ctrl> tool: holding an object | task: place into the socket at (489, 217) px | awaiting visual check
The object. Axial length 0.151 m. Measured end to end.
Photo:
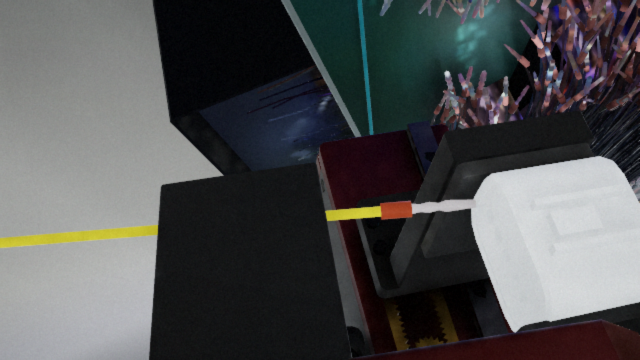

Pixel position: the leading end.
(475, 203)

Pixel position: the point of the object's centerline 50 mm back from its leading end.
(209, 225)

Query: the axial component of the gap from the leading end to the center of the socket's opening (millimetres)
1.5 mm

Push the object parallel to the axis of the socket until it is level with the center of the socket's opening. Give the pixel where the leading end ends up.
(482, 202)

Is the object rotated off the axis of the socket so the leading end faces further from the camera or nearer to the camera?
nearer

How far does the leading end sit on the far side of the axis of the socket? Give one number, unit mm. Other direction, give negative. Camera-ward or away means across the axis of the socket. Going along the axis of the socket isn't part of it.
+1.5

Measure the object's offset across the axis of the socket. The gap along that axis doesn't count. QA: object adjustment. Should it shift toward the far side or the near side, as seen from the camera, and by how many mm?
Near side, 1.5 mm

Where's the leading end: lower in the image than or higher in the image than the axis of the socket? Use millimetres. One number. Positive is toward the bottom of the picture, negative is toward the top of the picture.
-2.9

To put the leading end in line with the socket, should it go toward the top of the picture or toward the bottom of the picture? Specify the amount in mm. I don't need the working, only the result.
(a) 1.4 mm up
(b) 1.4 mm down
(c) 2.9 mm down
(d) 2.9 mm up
c

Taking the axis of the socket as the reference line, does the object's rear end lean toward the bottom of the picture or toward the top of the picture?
up

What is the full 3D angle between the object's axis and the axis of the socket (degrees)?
13 deg
